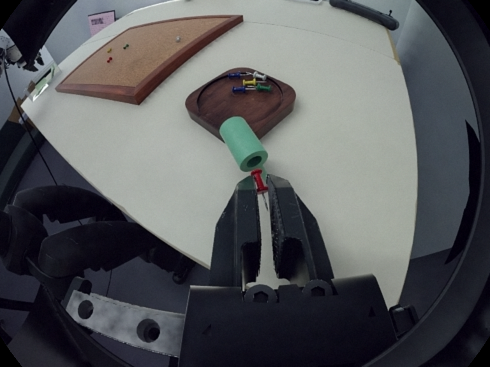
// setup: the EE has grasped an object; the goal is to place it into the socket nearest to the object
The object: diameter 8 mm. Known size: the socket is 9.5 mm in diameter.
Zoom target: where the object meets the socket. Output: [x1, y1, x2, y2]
[220, 120, 320, 220]
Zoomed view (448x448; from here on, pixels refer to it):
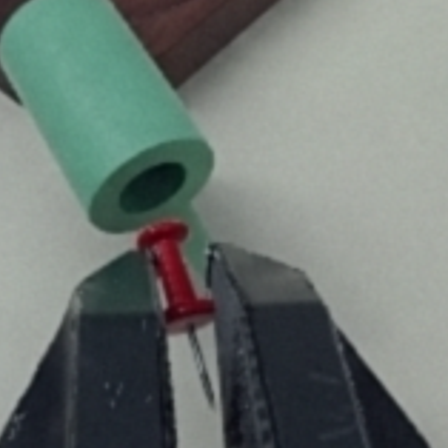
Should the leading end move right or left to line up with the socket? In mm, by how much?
right, 2 mm
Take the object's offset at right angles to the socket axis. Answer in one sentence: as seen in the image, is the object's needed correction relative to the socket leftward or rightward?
Its needed correction is rightward.
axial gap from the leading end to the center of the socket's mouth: 5 mm
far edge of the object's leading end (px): (166, 239)
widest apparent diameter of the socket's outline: 77 px
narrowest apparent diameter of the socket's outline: 38 px
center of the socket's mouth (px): (153, 188)
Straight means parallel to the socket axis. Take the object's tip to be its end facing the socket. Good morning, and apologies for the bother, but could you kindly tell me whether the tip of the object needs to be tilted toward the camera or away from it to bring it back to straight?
Away
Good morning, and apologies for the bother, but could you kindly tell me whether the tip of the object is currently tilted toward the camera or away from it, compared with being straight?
Toward
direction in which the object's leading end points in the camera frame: [-0.24, -0.90, 0.36]
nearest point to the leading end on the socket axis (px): (170, 216)
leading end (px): (160, 229)
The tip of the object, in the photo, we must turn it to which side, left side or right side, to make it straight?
left
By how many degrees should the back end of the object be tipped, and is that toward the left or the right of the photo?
13°, toward the right.
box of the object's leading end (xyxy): [133, 215, 187, 243]
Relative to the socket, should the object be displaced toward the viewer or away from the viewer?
Toward the viewer
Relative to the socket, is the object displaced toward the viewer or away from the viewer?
Away from the viewer
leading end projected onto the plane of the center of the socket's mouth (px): (143, 201)
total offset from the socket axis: 3 mm
